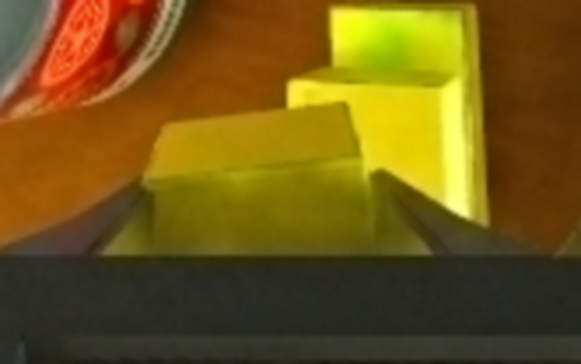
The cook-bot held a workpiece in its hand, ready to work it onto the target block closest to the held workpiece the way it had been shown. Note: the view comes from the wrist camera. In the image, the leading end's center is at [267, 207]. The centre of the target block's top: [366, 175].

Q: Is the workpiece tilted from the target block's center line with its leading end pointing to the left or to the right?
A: Left
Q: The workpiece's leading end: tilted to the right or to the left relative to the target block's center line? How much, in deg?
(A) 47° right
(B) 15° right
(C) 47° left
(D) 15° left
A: D
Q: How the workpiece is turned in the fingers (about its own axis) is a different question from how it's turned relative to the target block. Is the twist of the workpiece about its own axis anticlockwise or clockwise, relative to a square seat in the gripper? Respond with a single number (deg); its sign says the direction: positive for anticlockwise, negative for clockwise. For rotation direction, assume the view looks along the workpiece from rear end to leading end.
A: 6
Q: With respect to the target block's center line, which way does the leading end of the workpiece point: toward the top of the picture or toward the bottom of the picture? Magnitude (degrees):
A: 7° up
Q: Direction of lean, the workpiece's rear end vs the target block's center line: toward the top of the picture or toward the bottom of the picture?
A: Down
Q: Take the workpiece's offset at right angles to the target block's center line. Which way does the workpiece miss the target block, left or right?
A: left
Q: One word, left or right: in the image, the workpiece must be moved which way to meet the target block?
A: right
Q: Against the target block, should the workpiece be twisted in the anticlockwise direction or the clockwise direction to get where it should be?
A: clockwise
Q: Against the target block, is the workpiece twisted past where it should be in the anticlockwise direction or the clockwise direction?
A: anticlockwise
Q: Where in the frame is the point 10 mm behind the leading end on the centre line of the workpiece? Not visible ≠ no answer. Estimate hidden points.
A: [267, 232]
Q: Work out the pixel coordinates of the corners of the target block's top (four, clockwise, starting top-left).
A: [286, 78], [445, 84], [454, 280], [287, 265]
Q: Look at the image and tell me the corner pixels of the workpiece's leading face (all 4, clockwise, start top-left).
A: [160, 120], [351, 99], [377, 298], [181, 320]
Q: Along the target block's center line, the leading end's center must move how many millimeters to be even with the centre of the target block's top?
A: Unclear from nearly end-on: roughly 25 to 47 mm. A look from the side would help.
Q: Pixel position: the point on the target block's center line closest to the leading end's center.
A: [330, 210]
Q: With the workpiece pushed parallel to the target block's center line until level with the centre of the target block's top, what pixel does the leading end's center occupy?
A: [312, 173]
